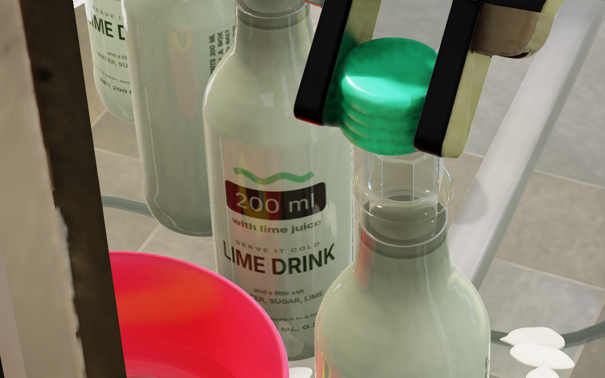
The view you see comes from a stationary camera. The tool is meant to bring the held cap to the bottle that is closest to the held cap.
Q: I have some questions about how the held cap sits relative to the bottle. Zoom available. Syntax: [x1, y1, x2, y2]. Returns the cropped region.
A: [270, 20, 520, 270]
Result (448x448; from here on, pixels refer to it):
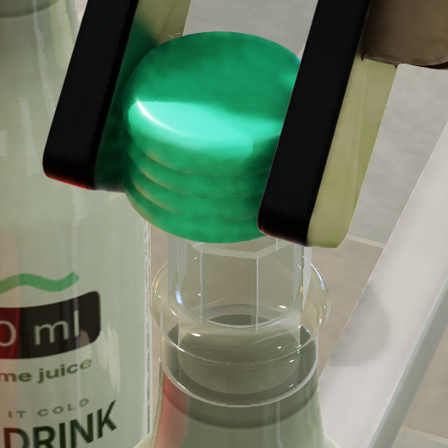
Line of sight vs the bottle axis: 52°
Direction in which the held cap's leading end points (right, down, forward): [0.02, 0.74, 0.67]
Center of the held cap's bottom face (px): (219, 184)
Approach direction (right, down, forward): [0.03, 0.77, 0.64]
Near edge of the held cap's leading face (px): (218, 248)
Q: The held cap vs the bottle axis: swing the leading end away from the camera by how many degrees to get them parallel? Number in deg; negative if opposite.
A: -2
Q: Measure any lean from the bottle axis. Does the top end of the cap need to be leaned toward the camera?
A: No
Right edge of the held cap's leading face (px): (316, 185)
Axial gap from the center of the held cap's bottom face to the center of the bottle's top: 13 mm
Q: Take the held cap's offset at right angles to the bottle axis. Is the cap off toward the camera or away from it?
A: toward
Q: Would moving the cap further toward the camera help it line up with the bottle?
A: No
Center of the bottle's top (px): (240, 213)
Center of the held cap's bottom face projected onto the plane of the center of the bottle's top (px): (218, 259)
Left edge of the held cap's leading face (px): (122, 183)
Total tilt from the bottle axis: 2°
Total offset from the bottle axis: 11 mm
